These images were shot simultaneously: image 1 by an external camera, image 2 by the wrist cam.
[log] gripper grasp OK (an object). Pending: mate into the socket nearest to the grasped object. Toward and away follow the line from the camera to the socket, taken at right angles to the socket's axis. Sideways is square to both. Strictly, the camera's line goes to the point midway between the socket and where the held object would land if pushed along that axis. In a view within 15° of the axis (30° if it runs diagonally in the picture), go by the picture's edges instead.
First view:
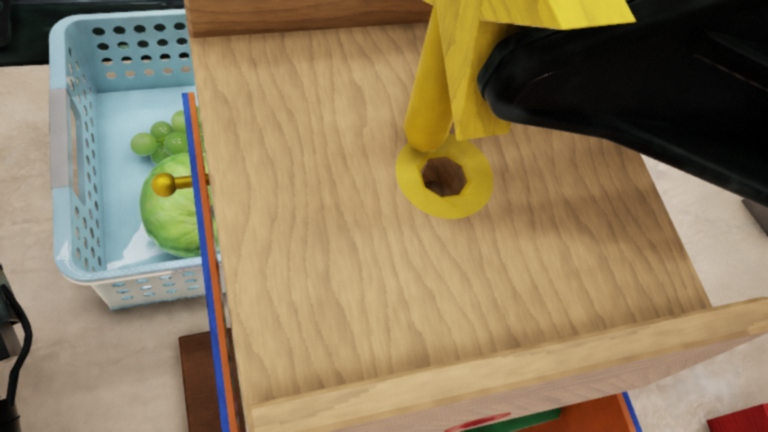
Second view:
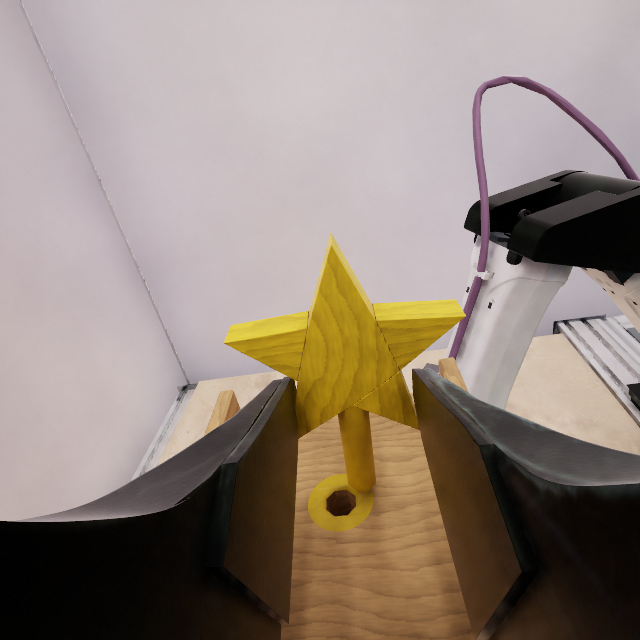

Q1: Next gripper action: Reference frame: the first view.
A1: Swing the object's back end 3° right and 2° to the near side, pivoting on its bottom. Move the object 0.82 cm right and 0.48 cm to the near side. Then slide it straight in.
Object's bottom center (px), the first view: [423, 138]
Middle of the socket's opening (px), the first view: [445, 174]
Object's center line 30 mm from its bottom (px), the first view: [450, 47]
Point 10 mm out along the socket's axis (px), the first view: [456, 151]
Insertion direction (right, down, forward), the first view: [-0.17, 0.45, 0.88]
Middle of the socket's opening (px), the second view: [340, 500]
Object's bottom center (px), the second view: [362, 484]
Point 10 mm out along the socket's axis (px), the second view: [335, 482]
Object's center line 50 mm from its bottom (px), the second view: [347, 371]
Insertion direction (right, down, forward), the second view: [0.20, 0.86, 0.48]
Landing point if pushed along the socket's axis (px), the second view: [363, 489]
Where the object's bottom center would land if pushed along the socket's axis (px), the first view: [420, 145]
